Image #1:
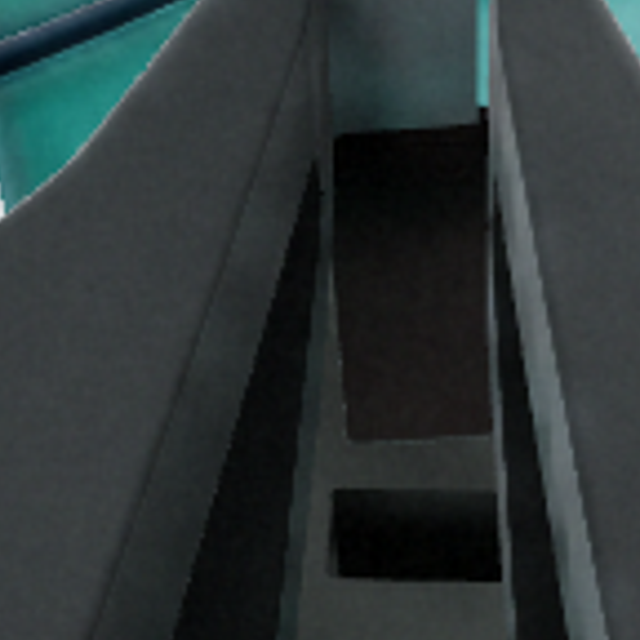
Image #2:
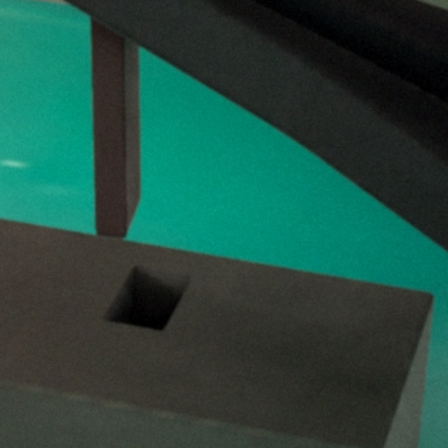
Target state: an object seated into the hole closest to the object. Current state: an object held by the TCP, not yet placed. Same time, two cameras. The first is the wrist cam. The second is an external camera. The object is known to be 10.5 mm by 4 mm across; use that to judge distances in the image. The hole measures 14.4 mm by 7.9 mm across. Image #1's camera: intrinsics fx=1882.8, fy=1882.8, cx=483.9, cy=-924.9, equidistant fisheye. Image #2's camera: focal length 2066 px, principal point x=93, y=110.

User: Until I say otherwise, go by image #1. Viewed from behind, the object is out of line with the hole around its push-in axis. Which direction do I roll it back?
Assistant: Clockwise

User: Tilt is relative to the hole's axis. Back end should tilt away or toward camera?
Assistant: toward

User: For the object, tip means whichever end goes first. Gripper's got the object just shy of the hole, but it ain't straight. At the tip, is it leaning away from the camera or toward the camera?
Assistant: Toward

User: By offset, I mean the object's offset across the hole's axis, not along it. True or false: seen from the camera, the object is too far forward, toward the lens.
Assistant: False
